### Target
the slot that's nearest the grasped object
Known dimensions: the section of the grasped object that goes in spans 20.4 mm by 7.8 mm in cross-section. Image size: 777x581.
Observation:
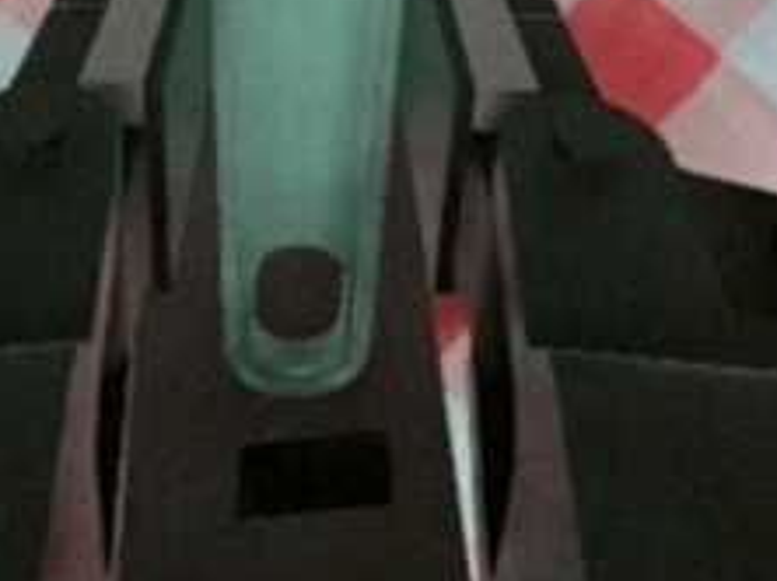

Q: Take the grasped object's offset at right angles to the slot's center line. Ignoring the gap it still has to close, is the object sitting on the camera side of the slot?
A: Yes

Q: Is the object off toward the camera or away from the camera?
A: toward the camera

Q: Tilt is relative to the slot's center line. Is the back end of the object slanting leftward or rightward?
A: It slants rightward.
